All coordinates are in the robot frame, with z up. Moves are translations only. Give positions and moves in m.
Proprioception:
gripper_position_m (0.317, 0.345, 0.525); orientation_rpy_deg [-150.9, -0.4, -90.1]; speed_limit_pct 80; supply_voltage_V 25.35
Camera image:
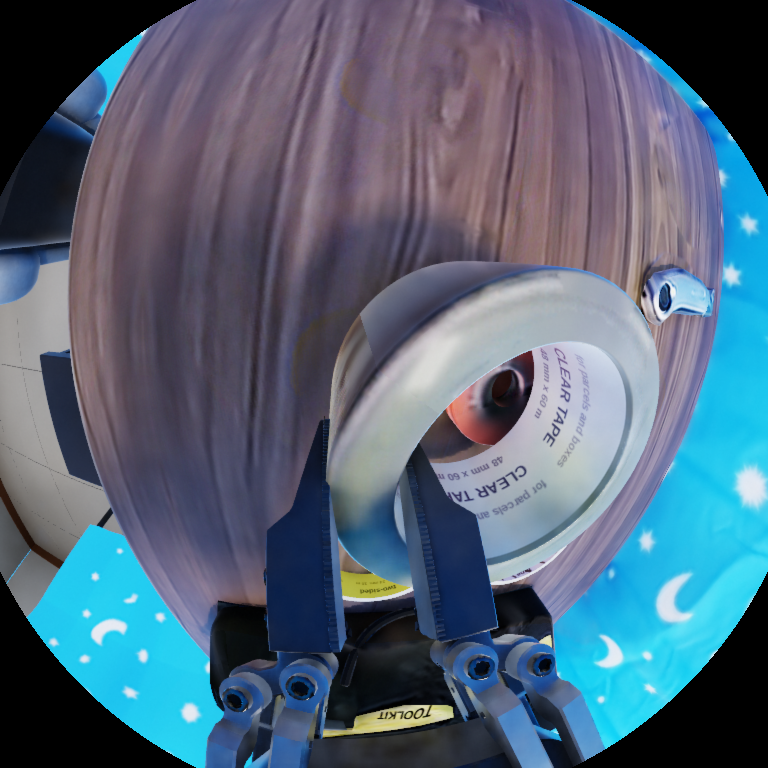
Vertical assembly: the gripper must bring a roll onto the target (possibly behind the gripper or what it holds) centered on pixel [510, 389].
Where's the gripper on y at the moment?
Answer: 0.345

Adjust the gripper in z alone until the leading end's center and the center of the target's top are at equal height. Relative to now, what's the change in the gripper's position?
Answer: (0.000, 0.000, -0.009)

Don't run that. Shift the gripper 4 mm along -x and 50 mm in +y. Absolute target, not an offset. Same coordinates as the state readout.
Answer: (0.313, 0.395, 0.525)
